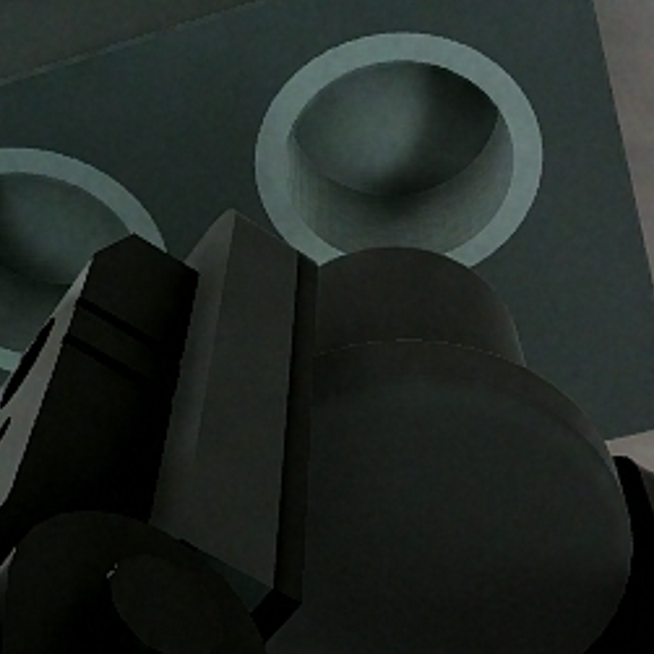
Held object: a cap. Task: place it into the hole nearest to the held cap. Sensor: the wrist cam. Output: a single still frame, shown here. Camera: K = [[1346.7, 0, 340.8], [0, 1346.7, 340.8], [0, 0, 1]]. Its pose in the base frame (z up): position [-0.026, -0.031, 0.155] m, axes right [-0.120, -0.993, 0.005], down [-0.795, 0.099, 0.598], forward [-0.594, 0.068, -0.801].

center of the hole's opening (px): (398, 167)
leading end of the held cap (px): (389, 351)
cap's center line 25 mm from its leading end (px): (402, 549)
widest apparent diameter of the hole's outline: 231 px
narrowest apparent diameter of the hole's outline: 202 px
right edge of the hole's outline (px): (514, 158)
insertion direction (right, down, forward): [-0.01, -0.60, 0.80]
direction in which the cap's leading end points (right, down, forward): [0.00, -0.53, 0.85]
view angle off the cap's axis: 32 degrees
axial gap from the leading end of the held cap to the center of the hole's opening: 31.6 mm
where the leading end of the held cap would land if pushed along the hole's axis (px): (379, 165)
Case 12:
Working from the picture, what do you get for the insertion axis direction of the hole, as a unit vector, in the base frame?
[0.00, 0.00, -1.00]
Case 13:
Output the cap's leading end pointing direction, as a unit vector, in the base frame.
[-0.08, 0.01, -1.00]
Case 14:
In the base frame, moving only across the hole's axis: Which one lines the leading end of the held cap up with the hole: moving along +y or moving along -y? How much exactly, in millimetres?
-y, 1.9 mm
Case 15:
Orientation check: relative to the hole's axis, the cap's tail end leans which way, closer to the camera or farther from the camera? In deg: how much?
closer, 5 degrees
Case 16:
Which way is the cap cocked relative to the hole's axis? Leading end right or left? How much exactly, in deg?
0 degrees
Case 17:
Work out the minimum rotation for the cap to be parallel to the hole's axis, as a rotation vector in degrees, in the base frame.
[-1, -5, 0]
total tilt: 5 degrees
